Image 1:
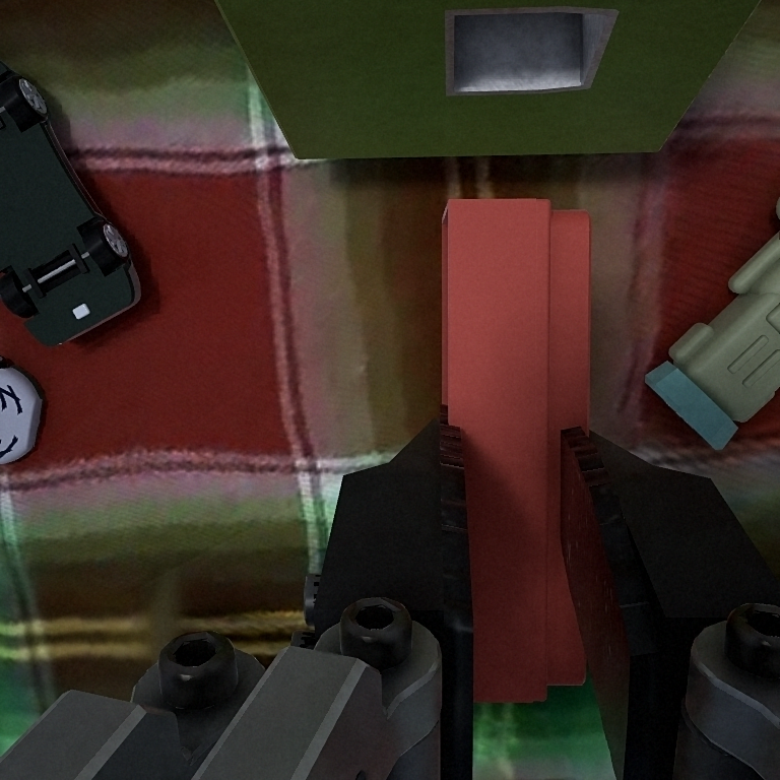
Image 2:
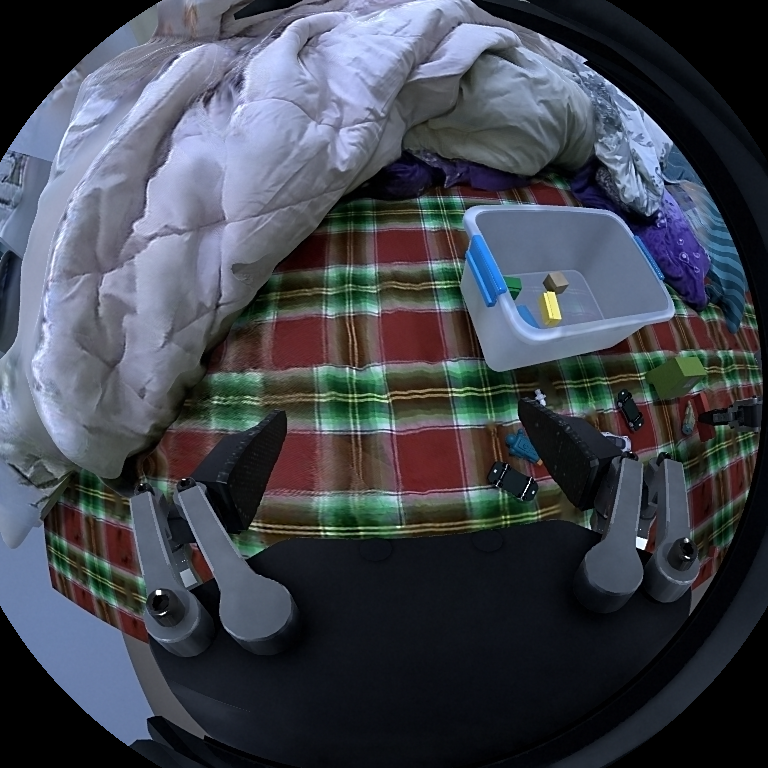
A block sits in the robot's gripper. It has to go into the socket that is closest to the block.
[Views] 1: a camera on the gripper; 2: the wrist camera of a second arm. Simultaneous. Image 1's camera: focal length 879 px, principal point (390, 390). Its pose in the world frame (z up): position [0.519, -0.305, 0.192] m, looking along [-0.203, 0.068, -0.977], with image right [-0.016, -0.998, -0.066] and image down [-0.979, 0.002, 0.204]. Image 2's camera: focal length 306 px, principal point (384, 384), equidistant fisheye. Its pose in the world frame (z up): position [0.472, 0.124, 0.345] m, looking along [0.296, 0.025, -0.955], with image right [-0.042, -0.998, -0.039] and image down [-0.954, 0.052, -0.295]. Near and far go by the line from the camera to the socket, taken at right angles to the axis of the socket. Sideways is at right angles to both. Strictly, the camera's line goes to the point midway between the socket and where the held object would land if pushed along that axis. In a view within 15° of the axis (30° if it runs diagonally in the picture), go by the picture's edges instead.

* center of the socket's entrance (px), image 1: (524, 55)
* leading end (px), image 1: (511, 209)
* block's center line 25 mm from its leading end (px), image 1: (509, 386)
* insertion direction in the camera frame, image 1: [0.00, -1.00, 0.08]
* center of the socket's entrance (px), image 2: (691, 382)
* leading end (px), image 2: (697, 395)
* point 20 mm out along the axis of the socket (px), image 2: (696, 394)
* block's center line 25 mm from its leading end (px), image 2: (702, 411)
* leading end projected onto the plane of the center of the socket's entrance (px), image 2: (690, 381)
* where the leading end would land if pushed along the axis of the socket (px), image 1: (509, 51)
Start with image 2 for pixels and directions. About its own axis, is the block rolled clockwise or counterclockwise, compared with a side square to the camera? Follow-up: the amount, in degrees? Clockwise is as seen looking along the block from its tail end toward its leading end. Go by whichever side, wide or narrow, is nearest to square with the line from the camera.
Can't tell exactly from this view: somewhere between 14° counterclockwise and 47° counterclockwise. A closer look or another angle would help.
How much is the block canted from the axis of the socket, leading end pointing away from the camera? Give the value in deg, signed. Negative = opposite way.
-4
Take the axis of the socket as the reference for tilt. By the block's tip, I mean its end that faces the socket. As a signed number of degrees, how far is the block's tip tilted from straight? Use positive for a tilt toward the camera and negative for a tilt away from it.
+4°
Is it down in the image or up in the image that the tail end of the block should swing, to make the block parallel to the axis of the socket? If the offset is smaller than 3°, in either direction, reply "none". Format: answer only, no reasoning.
up
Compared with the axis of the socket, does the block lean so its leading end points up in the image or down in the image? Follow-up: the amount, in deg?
up, 8°
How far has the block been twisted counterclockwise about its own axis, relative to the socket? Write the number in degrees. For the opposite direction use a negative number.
-3
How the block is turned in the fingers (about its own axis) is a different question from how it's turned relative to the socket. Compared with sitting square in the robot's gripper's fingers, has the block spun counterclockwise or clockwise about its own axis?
clockwise
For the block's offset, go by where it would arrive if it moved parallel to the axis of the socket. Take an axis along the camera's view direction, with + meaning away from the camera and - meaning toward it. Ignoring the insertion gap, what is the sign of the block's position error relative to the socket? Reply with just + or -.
-
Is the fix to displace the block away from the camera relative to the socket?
Yes
